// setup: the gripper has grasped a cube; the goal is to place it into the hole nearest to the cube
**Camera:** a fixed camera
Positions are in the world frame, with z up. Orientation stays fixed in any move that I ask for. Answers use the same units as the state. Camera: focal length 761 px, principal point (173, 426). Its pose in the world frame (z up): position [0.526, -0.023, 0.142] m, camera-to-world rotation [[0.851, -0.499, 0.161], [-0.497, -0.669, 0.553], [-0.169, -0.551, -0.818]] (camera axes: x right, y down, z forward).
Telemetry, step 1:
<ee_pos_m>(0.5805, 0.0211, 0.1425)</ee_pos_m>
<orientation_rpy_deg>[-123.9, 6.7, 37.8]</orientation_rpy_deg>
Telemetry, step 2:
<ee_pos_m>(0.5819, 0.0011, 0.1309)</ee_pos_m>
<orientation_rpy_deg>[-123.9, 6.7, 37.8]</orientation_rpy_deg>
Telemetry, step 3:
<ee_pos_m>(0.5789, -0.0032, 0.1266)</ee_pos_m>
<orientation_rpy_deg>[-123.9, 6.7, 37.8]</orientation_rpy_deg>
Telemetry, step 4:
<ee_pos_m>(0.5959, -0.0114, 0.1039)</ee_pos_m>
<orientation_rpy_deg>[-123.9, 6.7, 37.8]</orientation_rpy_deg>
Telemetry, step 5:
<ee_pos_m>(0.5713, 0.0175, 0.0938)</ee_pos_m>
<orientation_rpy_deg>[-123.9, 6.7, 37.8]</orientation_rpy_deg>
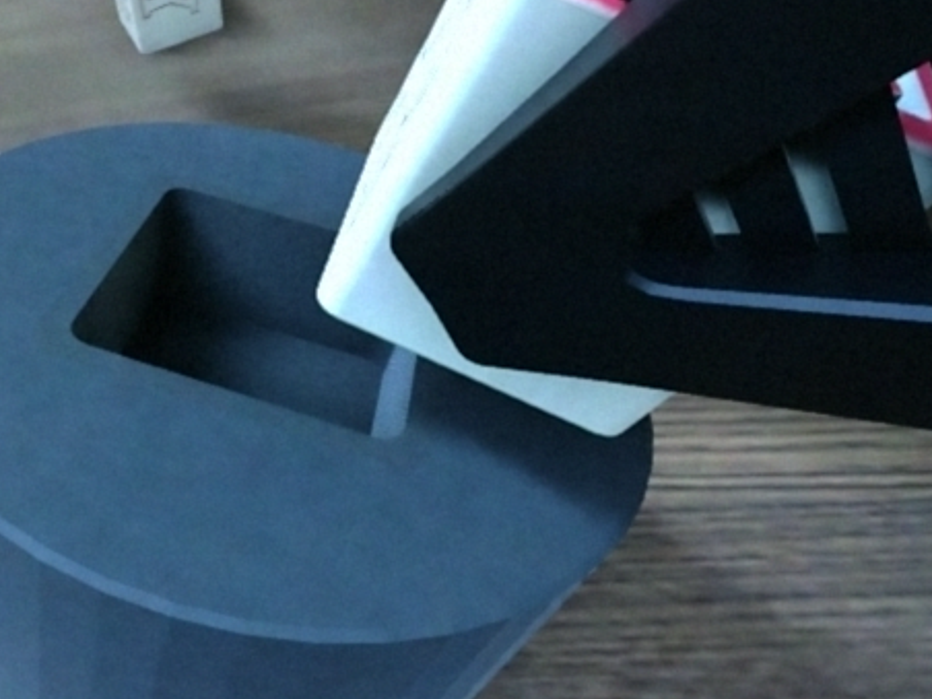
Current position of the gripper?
(0.5713, 0.0175, 0.0938)
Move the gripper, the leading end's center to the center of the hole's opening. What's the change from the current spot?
(-0.0157, 0.0162, -0.0060)
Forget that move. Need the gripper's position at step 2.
(0.5819, 0.0011, 0.1309)
